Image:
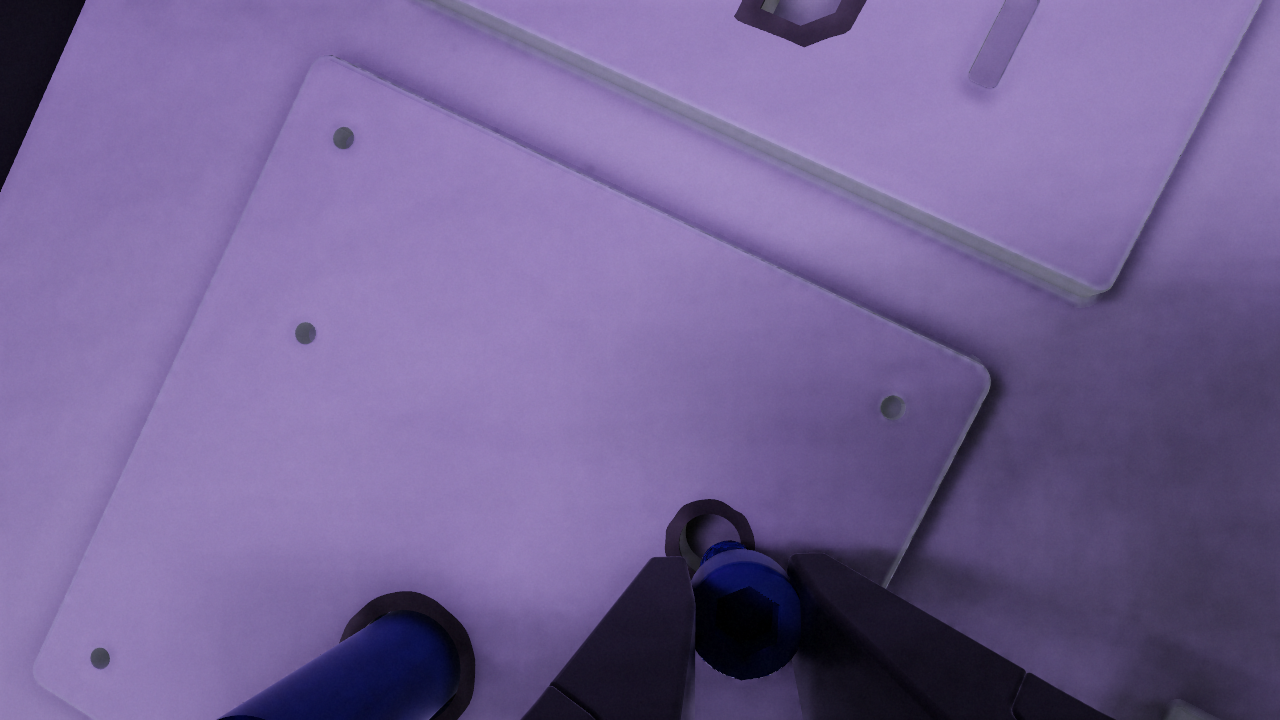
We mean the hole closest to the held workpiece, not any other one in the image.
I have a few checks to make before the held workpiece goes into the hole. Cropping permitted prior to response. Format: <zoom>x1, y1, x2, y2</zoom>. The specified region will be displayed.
<zoom>640, 490, 830, 680</zoom>
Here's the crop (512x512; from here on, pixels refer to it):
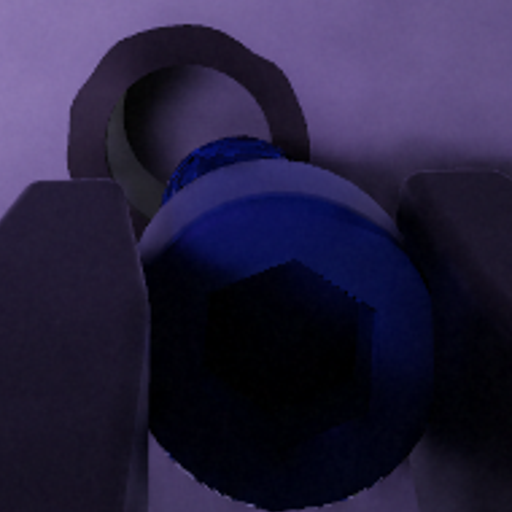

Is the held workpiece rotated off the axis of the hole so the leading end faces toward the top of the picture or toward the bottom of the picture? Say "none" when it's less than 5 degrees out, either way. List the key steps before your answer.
Leading end at [239, 214]
20 mm back along its center line: [263, 305]
If it were straight, that would be at [213, 311]
The difference has a component of 7.6 px toward the top of the picture
At about 22.95 px/mm, that's 7.6 / 22.95 = 0.3 mm
Its tail end leans asin(0.3 / 20) = 1° that way, so its leading end points toward the bottom of the picture
Answer: none

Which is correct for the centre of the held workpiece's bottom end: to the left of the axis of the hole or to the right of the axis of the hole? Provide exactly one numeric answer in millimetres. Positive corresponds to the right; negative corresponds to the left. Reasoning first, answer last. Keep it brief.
Leading end at [239, 214], hole at [187, 148]
Gap along the axis ≈ 0.8 mm
Pushed straight in, it lands at [240, 210]
Its miss has a component of 52.4 px to the right
Scale that way ≈ 19.15 px/mm
Offset = 52.4 / 19.15 = 2.7 mm
Answer: 2.7

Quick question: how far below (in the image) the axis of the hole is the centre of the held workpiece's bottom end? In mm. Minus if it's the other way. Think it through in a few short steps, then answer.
Leading end at [239, 214], hole at [187, 148]
Gap along the axis ≈ 0.8 mm
Pushed straight in, it lands at [240, 210]
Its miss has a component of 60.5 px toward the bottom of the picture
Scale that way ≈ 19.18 px/mm
Offset = 60.5 / 19.18 = 3.2 mm
Answer: 3.2

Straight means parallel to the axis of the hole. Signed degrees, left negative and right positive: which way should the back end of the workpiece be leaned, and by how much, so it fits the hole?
-6°

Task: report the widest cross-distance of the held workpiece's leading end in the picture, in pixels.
163

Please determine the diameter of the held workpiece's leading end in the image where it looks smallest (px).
157

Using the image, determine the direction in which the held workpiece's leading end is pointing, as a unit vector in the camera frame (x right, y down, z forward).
[0.05, 0.03, 1.00]

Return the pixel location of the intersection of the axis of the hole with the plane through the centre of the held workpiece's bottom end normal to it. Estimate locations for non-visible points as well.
[186, 151]
